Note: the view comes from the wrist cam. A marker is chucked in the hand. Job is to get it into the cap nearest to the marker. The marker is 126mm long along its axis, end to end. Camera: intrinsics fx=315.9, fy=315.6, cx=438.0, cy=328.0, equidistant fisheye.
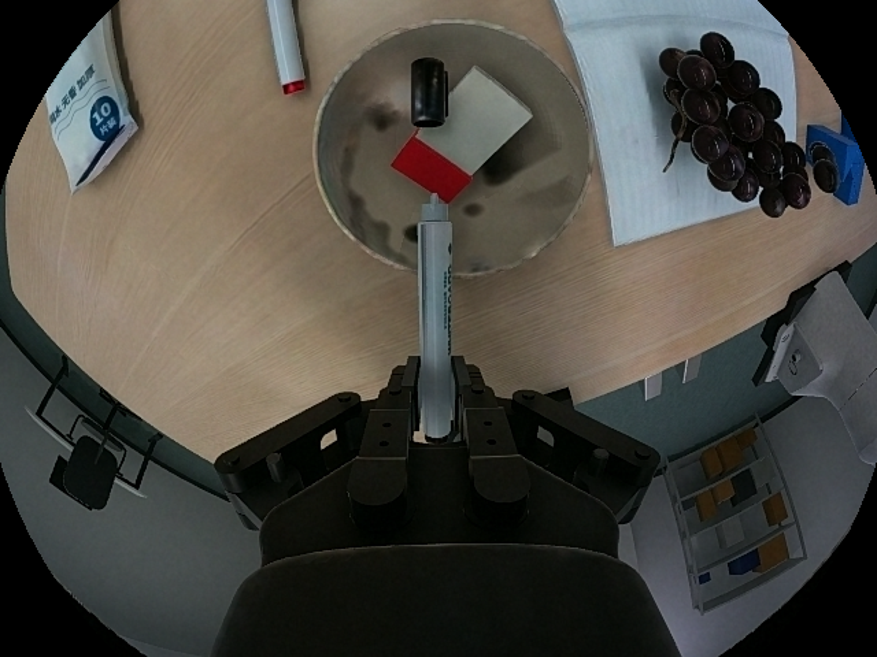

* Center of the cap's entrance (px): x=428, y=124
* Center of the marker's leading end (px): x=434, y=193
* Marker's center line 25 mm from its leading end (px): x=434, y=248
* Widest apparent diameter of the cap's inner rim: 29 px
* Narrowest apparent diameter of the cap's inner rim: 7 px
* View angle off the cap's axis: 74 deg
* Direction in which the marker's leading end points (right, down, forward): [-0.01, -0.95, -0.30]
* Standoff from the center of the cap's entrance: 31.8 mm
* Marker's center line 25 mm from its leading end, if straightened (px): x=435, y=248
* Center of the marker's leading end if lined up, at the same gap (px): x=429, y=193
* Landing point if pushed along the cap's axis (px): x=433, y=124

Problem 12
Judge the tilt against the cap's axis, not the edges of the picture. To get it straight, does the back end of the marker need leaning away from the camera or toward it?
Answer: Away from the camera

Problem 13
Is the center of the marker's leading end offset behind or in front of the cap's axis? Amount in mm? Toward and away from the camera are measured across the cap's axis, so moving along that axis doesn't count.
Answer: Hard to tell from this view: probably between 4.0 mm in front and 6.0 mm behind. I'd look again from closer, or from another side.
